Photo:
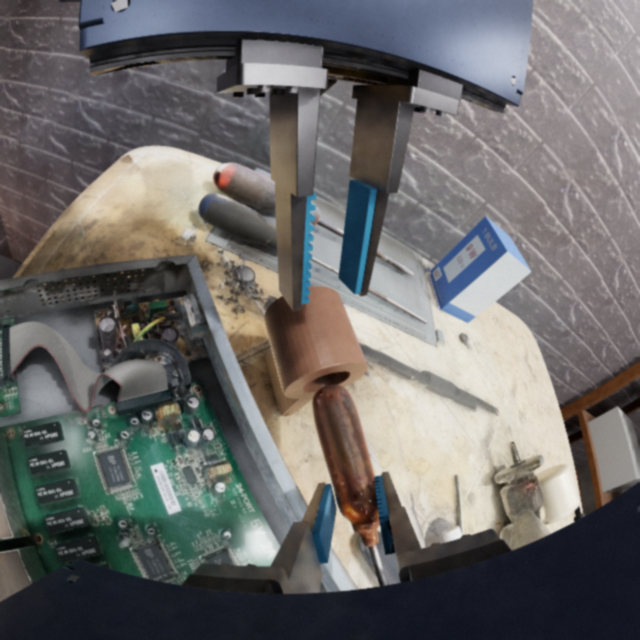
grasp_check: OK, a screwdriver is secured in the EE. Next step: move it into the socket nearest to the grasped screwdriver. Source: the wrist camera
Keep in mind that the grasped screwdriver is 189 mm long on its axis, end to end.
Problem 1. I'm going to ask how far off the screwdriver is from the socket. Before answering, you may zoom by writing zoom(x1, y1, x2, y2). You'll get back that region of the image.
zoom(200, 320, 430, 550)
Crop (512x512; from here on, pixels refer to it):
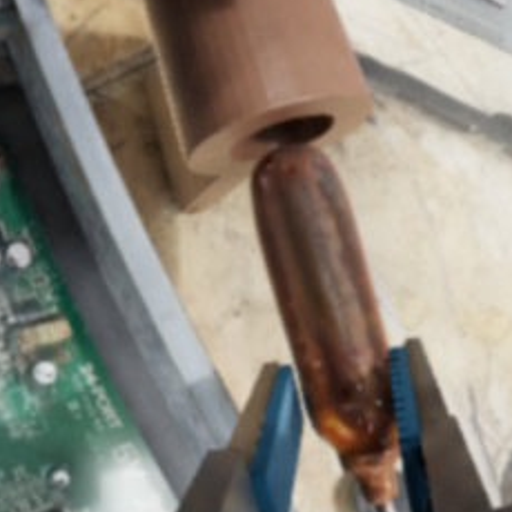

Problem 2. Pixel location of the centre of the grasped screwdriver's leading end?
(284, 153)

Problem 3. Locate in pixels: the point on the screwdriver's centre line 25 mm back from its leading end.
(308, 239)

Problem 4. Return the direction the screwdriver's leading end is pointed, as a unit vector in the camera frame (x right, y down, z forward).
[-0.22, -0.74, 0.64]

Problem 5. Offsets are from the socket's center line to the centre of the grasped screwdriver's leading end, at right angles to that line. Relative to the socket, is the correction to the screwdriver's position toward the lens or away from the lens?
Toward the lens

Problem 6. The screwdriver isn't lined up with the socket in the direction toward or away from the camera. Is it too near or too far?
Too far

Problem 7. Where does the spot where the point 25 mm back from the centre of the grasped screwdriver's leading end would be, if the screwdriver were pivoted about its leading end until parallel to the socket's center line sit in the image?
(314, 242)

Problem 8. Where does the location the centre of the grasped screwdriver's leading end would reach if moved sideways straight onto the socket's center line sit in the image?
(284, 147)

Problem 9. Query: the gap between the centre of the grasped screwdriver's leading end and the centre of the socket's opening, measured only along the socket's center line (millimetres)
2.4 mm

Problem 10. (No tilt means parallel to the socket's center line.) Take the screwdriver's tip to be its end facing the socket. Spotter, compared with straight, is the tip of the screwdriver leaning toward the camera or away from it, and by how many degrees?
Away from the camera, 12°

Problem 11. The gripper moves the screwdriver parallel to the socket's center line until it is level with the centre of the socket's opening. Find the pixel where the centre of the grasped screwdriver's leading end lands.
(281, 144)

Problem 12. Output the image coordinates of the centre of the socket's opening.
(281, 139)

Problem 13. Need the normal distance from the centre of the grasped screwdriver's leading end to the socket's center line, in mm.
5.2 mm
